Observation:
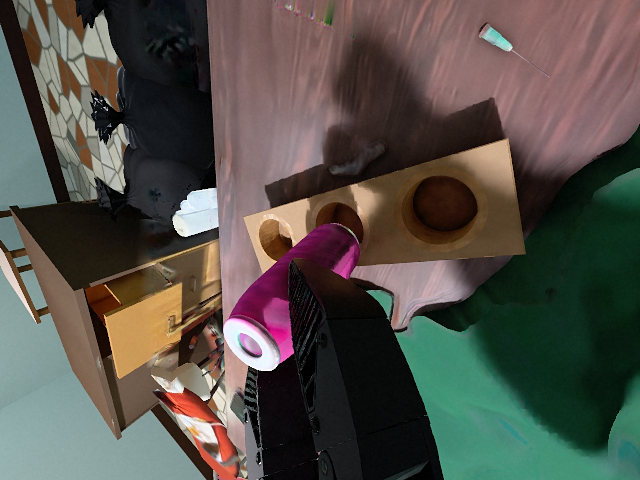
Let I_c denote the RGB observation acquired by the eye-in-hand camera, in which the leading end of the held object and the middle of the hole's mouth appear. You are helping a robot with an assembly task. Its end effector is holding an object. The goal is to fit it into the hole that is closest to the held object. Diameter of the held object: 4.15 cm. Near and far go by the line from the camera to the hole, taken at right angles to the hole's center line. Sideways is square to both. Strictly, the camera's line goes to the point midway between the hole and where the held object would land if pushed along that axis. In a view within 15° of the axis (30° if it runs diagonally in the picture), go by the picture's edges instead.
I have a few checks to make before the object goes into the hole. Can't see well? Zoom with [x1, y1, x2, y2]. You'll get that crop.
[170, 130, 440, 400]
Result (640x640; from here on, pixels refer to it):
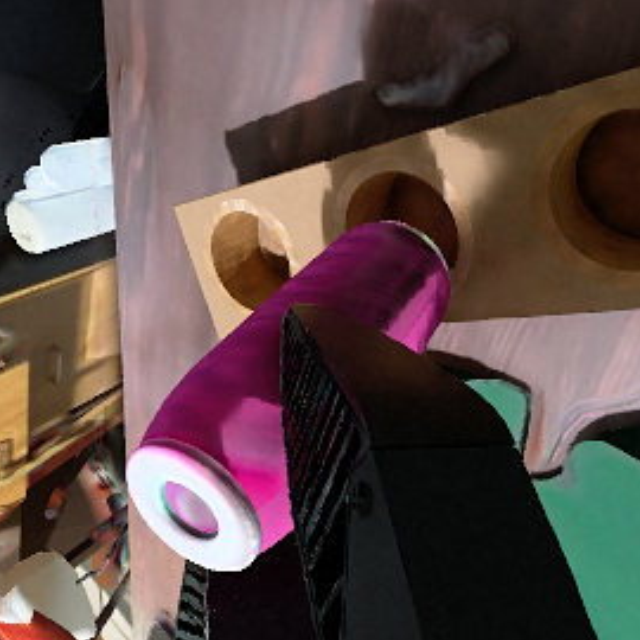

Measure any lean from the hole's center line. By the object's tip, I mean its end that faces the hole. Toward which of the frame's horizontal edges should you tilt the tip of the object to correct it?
Toward the bottom edge

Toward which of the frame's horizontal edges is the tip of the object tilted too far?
Toward the top edge

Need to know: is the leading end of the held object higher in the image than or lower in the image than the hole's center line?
lower

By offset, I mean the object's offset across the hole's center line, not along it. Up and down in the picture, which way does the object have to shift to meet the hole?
Up

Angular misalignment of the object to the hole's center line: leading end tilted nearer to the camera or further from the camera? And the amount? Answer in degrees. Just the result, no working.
2 deg further

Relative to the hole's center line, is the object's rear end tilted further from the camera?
no
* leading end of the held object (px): (395, 272)
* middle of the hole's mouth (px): (398, 235)
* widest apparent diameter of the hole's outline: 130 px
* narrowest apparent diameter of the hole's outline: 108 px
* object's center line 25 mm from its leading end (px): (363, 309)
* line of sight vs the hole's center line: 34 deg
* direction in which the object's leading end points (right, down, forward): [0.43, -0.42, 0.80]
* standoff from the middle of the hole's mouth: 11.9 mm
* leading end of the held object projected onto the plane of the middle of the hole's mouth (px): (412, 261)
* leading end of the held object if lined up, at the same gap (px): (381, 245)
